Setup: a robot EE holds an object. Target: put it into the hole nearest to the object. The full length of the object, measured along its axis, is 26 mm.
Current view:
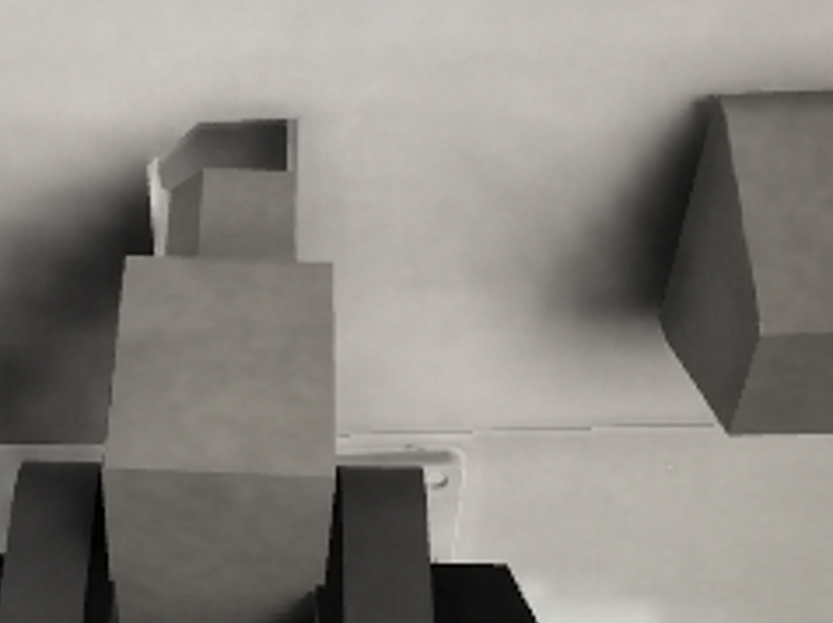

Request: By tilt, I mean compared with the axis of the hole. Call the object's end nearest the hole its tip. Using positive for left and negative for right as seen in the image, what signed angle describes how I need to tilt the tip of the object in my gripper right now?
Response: 3°
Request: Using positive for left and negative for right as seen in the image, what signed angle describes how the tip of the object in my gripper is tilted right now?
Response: -3°
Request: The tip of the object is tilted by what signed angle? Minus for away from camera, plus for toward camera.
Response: +2°
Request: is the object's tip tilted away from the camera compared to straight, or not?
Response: no
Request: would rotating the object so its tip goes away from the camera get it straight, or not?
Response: yes
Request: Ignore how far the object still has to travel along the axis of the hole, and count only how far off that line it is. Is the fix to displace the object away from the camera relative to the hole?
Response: Yes
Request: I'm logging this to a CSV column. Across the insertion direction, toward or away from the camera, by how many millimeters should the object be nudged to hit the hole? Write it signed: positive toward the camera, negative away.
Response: -2
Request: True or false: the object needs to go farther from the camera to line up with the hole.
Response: True
